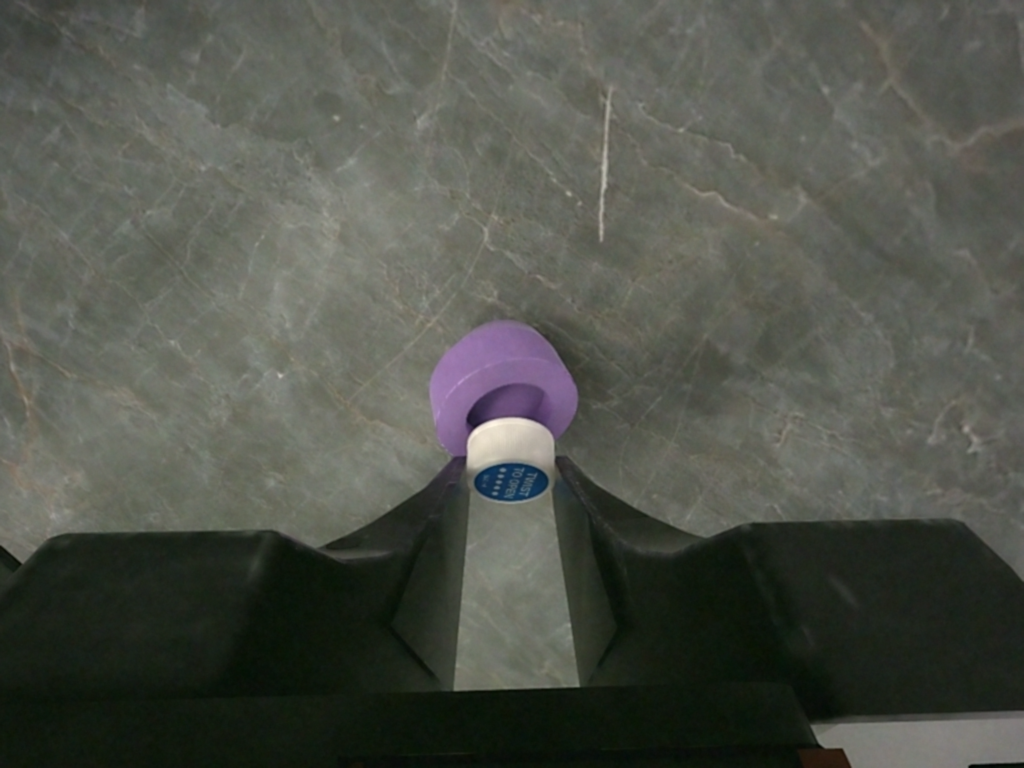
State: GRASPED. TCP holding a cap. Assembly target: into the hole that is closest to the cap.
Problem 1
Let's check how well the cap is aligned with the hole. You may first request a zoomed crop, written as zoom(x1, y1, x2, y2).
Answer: zoom(430, 320, 620, 510)
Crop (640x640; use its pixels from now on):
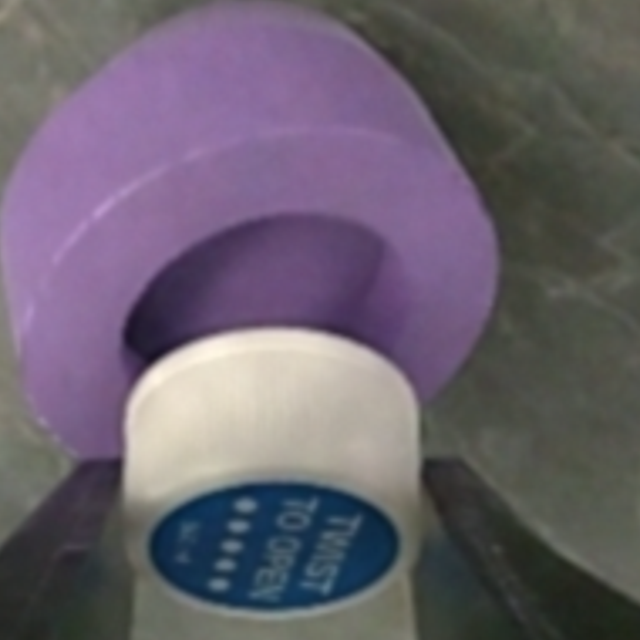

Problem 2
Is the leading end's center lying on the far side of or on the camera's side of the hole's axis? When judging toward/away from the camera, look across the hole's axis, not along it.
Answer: Far side

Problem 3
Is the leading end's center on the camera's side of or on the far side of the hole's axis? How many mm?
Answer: Far side, 3.8 mm

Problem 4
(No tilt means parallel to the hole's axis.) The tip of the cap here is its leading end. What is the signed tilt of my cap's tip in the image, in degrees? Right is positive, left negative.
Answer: 15.4°

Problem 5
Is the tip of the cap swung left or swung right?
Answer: It's swung right.

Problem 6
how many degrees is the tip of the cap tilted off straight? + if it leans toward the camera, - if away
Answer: +2.2°

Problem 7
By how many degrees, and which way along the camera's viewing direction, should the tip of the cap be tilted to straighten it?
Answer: 2.2° away from the camera
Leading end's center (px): (271, 419)
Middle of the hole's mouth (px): (269, 330)
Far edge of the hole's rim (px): (301, 420)
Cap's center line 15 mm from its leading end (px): (274, 545)
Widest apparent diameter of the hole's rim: 303 px
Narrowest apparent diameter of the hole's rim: 206 px
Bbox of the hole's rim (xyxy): [119, 212, 411, 434]
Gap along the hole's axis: 8.7 mm
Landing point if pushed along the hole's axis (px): (251, 362)
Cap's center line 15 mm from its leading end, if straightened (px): (312, 531)
